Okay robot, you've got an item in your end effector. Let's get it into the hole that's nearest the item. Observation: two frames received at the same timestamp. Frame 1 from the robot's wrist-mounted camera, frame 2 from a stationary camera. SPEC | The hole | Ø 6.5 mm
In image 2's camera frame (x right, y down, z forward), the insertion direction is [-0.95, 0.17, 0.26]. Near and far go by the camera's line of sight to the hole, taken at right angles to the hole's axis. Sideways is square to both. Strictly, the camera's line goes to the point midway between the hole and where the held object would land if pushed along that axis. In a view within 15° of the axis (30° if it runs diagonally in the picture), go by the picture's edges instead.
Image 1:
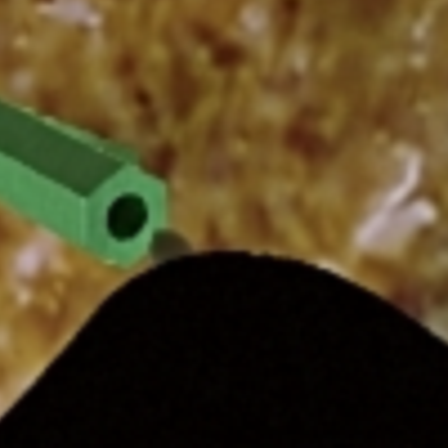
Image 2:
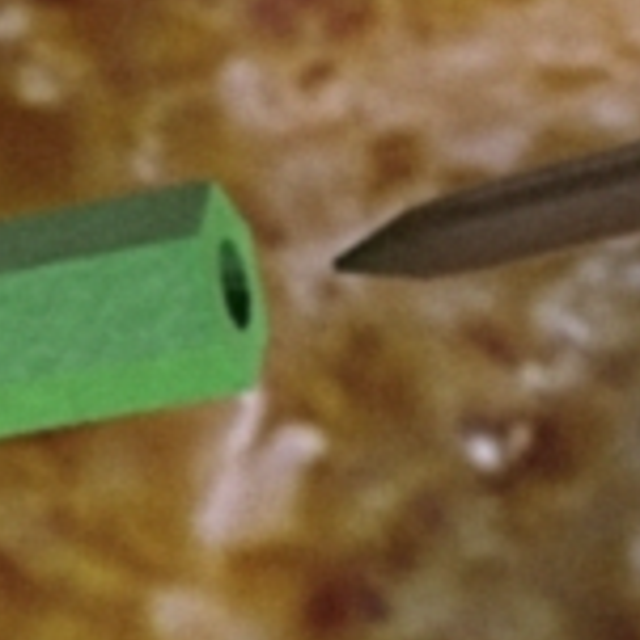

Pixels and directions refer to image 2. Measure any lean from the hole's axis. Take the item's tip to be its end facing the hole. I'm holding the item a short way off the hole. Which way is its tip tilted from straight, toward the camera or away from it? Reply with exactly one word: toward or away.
away

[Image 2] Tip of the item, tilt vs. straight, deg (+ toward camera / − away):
-21°

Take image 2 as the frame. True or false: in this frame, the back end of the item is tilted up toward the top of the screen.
True

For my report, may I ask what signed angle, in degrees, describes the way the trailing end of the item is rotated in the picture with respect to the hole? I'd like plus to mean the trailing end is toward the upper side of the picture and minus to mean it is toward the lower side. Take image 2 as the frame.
+3°
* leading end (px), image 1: (156, 233)
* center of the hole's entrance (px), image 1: (126, 217)
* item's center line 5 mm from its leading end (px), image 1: (164, 244)
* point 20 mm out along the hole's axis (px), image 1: (214, 264)
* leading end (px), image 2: (336, 265)
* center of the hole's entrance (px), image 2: (234, 284)
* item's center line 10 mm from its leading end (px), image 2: (459, 233)
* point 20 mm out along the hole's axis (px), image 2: (524, 228)
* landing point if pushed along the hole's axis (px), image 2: (234, 285)
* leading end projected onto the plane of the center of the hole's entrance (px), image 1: (126, 217)

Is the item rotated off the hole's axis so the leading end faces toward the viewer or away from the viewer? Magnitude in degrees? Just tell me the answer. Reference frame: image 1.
20 degrees away

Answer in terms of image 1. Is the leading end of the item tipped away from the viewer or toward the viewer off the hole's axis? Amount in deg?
20 degrees away
